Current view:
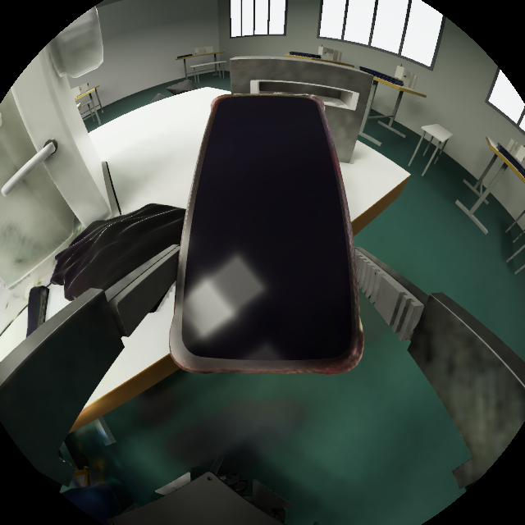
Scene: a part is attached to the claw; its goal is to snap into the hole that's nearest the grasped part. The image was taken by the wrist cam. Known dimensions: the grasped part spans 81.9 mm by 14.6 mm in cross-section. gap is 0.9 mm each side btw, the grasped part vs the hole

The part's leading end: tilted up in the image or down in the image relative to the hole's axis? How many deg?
up, 16.2°

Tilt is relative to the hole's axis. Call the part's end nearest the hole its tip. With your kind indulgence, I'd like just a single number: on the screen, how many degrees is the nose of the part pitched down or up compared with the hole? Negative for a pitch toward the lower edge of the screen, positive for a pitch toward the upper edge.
+16.2°

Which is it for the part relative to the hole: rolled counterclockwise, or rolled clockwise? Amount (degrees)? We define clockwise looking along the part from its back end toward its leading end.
counterclockwise, 0.9°

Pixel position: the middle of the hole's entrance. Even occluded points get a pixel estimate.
x=306, y=92

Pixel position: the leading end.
x=267, y=99

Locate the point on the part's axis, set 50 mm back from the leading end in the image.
x=267, y=138

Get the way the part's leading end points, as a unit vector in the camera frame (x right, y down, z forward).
[0.01, -0.96, 0.27]

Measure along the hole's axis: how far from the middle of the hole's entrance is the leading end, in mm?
Can't tell exactly from nearly end-on: roughly 12 to 33 mm. A look from the side would settle it.

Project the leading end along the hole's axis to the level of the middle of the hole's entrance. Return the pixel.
x=268, y=93

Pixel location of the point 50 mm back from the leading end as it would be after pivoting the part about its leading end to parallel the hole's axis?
x=266, y=119

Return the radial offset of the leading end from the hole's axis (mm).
33 mm

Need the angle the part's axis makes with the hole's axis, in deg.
16.2°
